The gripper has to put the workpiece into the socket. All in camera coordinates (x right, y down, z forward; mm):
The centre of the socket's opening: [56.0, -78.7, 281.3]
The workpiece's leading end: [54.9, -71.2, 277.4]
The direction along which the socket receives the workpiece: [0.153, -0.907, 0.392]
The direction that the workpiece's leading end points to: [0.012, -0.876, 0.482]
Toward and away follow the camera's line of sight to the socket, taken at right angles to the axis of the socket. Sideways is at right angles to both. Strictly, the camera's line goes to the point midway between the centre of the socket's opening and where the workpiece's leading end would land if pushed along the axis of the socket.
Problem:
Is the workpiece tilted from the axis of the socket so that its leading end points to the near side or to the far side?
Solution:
far side
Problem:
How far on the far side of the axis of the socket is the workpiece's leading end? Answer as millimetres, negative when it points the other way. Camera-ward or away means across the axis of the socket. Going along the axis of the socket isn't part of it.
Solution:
-0.5
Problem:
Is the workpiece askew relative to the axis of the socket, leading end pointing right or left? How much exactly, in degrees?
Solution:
left, 9°
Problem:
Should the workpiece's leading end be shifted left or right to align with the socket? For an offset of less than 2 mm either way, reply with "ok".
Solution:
ok
